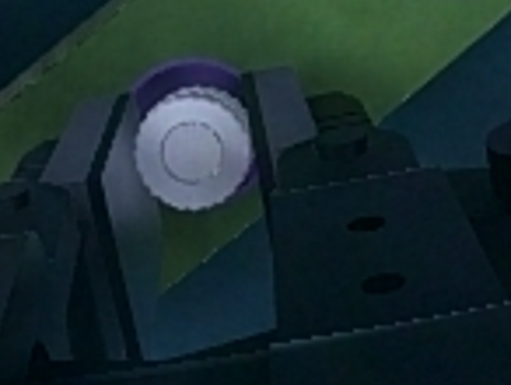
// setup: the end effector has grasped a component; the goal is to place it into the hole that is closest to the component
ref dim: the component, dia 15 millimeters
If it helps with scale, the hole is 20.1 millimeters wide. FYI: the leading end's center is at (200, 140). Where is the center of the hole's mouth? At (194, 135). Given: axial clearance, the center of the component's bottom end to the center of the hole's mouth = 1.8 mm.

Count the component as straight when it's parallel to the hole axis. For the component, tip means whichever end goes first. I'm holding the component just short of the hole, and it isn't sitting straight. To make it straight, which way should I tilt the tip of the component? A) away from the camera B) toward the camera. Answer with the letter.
B
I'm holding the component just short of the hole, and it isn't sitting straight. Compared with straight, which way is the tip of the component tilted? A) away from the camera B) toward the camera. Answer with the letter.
A
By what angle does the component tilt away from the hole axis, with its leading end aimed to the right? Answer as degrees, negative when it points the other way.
4
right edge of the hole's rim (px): (268, 135)
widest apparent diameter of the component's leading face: 112 px
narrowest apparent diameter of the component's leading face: 109 px
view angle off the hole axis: 15°
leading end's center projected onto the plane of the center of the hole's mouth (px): (200, 136)
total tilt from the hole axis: 11°
